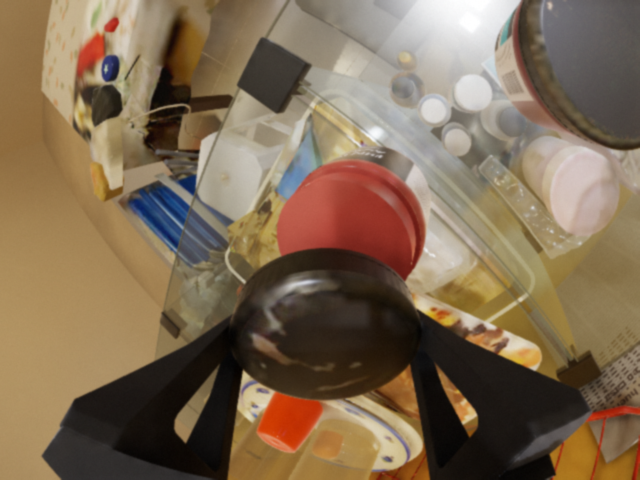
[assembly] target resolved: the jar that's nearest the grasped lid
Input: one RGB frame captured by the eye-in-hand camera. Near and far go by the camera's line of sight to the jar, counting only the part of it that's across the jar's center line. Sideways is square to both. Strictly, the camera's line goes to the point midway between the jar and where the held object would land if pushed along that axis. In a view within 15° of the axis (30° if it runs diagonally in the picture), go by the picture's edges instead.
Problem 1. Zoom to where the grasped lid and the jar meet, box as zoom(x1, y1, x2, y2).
zoom(180, 30, 570, 420)
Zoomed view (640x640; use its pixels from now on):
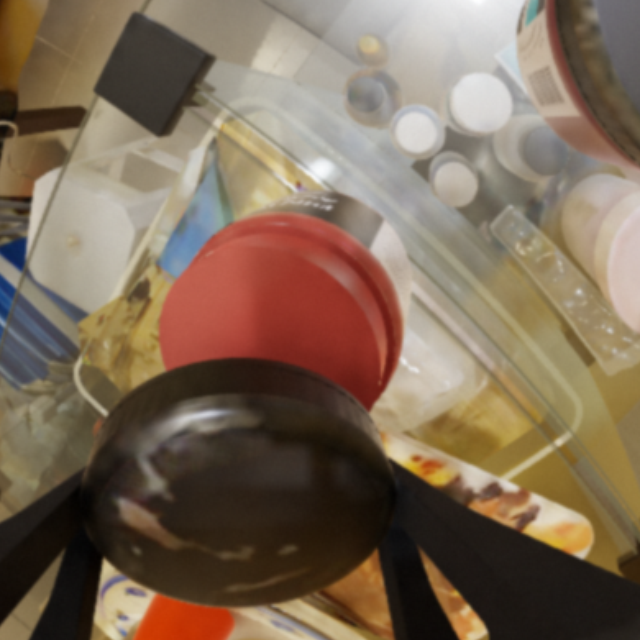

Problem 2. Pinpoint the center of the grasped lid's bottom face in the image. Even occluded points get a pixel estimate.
(237, 486)

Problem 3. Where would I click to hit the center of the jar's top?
(261, 362)

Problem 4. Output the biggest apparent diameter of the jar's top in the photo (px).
237 px

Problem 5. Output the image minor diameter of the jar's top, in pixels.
195 px

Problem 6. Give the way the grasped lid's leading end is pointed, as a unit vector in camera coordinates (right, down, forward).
[0.00, -0.47, 0.88]

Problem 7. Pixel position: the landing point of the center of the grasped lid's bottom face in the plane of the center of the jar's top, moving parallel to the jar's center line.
(274, 423)

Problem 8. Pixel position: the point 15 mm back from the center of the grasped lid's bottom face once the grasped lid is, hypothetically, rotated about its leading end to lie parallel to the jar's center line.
(210, 531)

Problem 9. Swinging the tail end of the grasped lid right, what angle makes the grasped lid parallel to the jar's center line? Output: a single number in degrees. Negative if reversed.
-21

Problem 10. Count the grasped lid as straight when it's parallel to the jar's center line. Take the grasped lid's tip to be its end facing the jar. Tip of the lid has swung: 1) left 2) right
1

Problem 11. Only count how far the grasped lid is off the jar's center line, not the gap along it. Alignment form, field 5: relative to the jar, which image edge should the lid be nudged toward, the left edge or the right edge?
Left edge

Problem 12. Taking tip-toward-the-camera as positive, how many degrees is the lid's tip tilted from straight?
-10 degrees

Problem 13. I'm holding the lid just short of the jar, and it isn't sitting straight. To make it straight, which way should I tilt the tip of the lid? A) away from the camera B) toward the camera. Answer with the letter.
B

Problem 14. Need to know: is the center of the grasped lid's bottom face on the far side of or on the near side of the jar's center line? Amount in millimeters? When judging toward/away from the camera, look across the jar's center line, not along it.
Far side, 14.9 mm

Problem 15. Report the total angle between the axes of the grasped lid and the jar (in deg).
24 degrees
